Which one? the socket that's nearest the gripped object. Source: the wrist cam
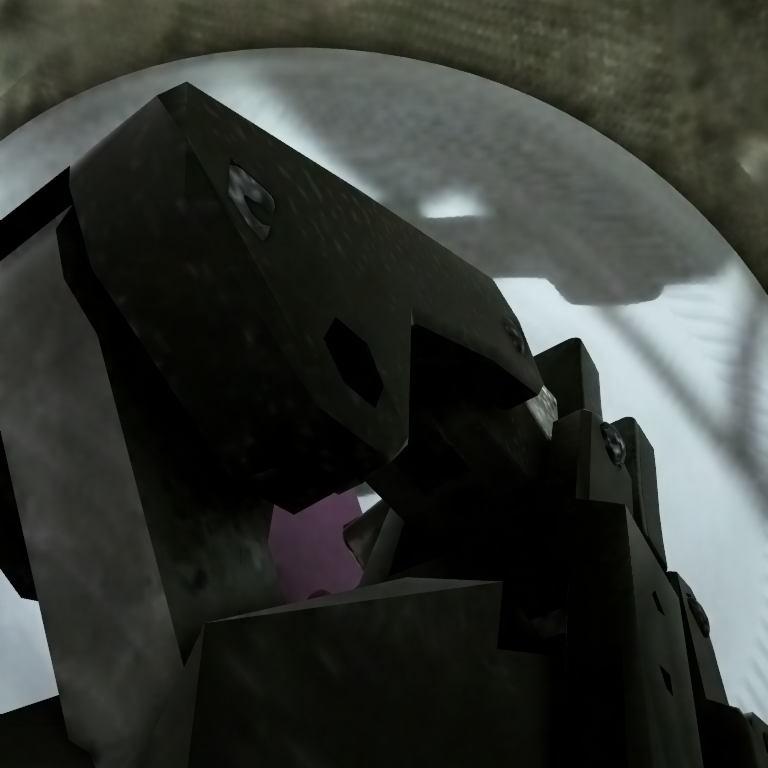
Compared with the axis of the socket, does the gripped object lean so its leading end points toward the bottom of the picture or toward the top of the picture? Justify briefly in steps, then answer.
Leading end at (364, 563)
10 mm back along its center line: (412, 529)
If it were straight, that would be at (412, 535)
The difference has a component of 5.3 px toward the top of the picture
At about 6.07 px/mm, that's 5.3 / 6.07 = 0.9 mm
Its rear end leans asin(0.9 / 10) = 5° that way, so its leading end points toward the bottom of the picture
So: Down
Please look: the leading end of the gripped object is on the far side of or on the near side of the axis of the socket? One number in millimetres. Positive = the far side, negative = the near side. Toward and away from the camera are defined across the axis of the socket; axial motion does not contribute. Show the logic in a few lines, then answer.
Leading end at (364, 563), socket at (337, 634)
Gap along the axis ≈ 10.7 mm
Pushed straight in, it lands at (314, 593)
Its miss has a component of 0.0 px to the far side
Scale that way ≈ 2.73 px/mm
Offset = 0.0 / 2.73 = 0.0 mm
So: 0.0
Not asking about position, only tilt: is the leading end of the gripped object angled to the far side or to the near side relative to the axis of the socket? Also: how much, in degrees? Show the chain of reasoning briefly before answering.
If it were straight, the gripped object would be seen about 66° from end-on
It's seen about 82° from end-on
Its rear end leans 82 - 66 = 16° to the far side, so its leading end points to the near side
So: Near side, 16 degrees
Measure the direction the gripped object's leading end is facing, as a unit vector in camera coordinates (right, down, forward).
[-0.81, 0.58, 0.00]
